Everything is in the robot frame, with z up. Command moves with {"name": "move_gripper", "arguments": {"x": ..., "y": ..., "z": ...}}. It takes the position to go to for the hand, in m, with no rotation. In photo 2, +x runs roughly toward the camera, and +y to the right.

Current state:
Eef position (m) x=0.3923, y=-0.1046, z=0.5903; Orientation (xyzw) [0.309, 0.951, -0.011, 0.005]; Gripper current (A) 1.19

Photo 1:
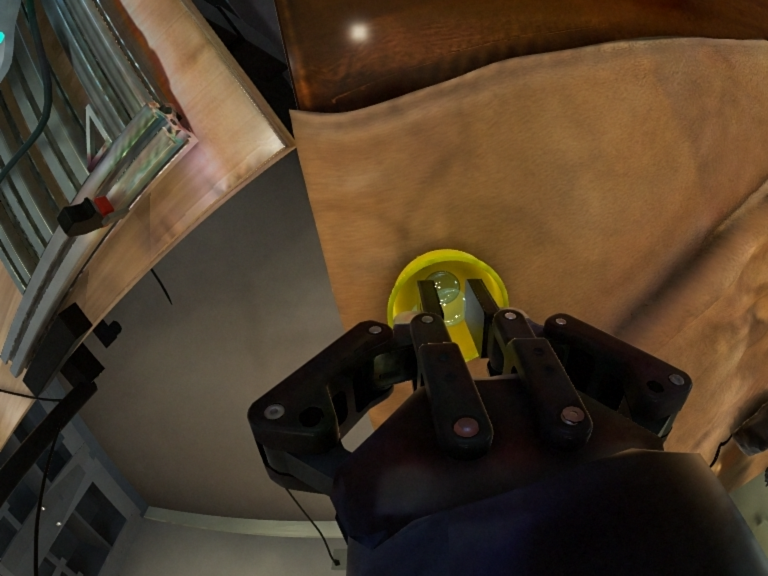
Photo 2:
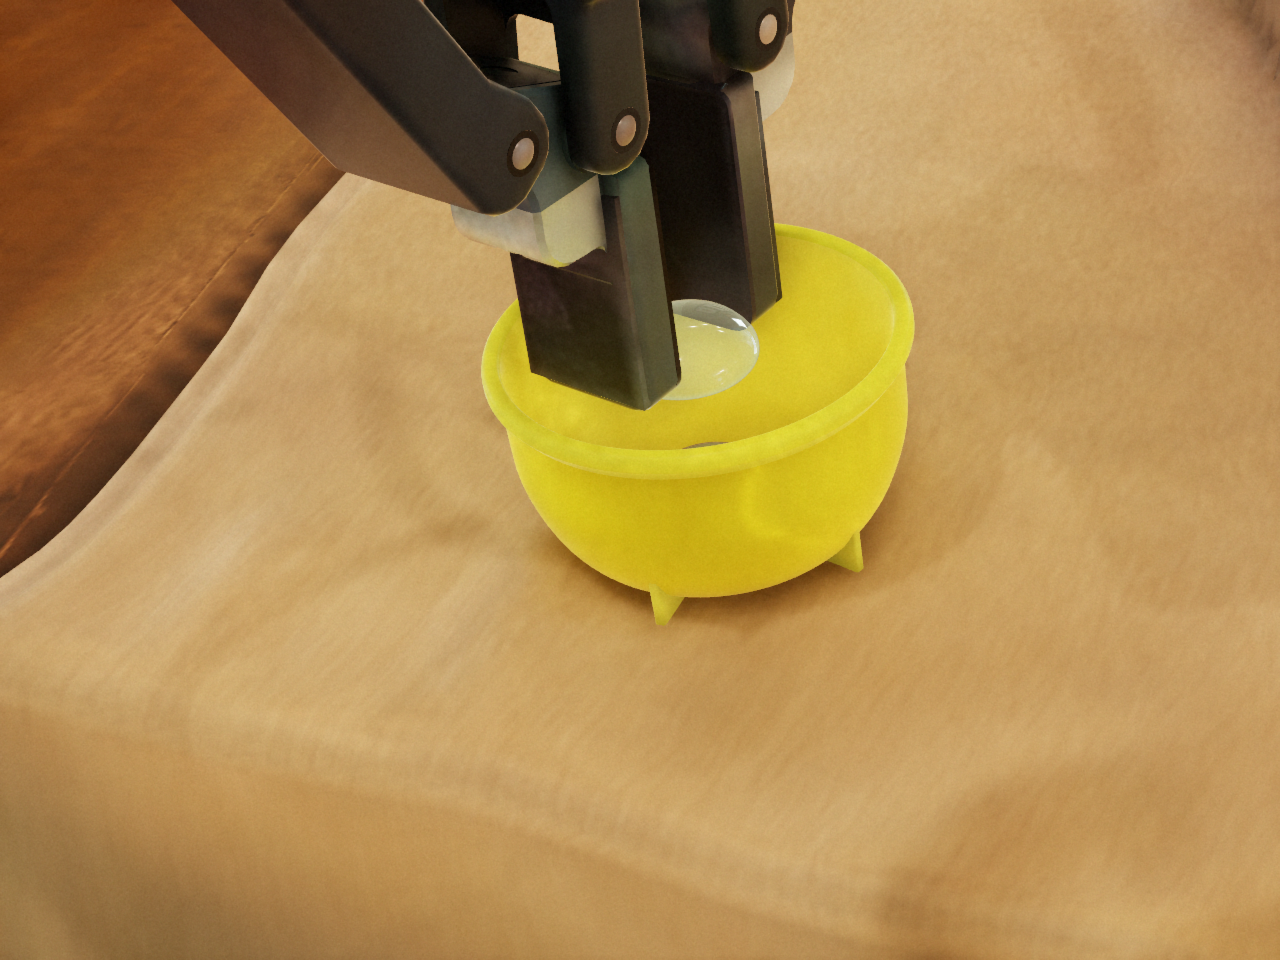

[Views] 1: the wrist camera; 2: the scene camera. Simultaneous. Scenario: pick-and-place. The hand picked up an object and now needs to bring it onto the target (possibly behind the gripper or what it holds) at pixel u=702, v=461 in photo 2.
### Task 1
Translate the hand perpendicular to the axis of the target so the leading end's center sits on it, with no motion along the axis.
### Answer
{"name": "move_gripper", "arguments": {"x": 0.3925, "y": -0.1046, "z": 0.5903}}
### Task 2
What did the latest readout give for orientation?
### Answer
[0.309, 0.951, -0.011, 0.005]
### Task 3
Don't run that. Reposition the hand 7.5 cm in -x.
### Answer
{"name": "move_gripper", "arguments": {"x": 0.3173, "y": -0.1046, "z": 0.5903}}
